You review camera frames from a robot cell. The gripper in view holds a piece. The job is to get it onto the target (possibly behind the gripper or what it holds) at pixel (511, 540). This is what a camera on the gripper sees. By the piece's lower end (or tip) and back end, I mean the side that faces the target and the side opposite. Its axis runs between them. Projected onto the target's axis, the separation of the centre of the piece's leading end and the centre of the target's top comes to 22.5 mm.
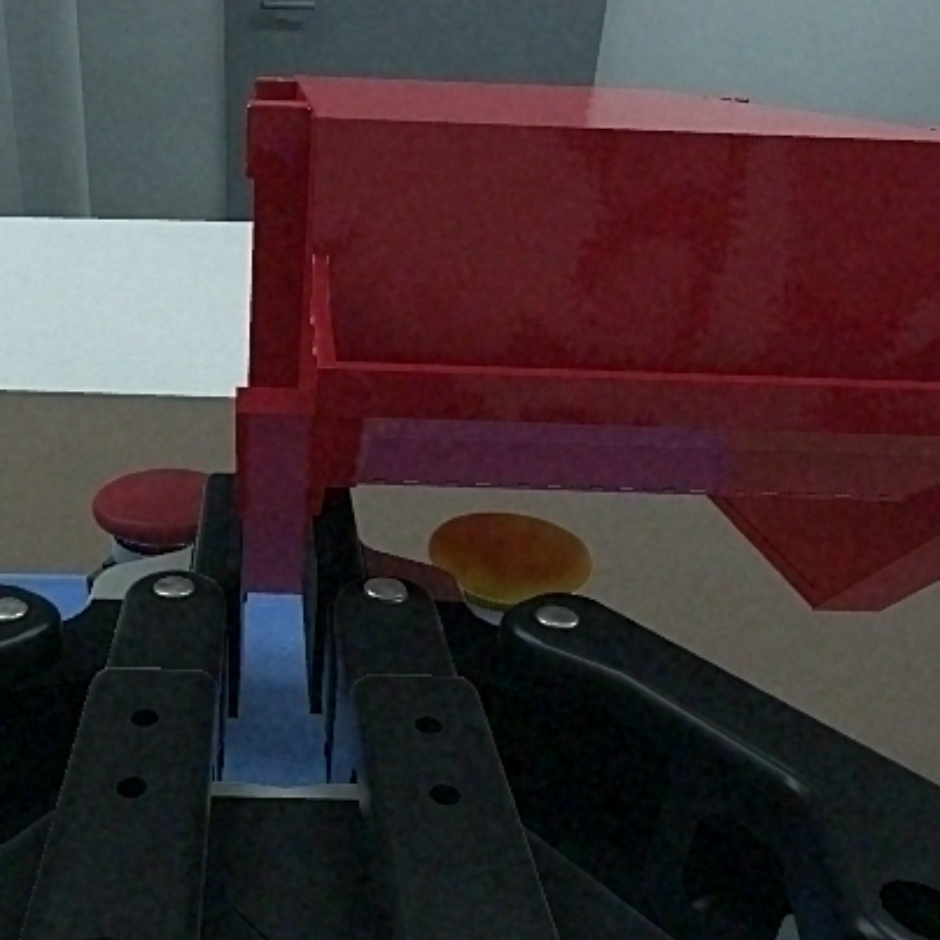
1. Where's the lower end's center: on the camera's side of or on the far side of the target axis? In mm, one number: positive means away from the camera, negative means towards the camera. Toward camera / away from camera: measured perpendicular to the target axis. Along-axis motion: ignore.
0.2
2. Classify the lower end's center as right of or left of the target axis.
Left
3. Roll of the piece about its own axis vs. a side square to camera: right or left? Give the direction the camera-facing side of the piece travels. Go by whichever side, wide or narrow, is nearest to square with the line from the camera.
Right
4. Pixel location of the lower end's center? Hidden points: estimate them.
(482, 450)
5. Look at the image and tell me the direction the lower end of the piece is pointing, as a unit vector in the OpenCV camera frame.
[-0.04, 0.88, 0.48]
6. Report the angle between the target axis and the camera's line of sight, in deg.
63
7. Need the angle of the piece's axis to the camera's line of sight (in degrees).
69
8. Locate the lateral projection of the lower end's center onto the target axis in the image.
(524, 455)
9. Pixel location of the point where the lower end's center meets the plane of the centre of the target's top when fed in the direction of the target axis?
(470, 535)
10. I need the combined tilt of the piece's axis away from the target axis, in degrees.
1
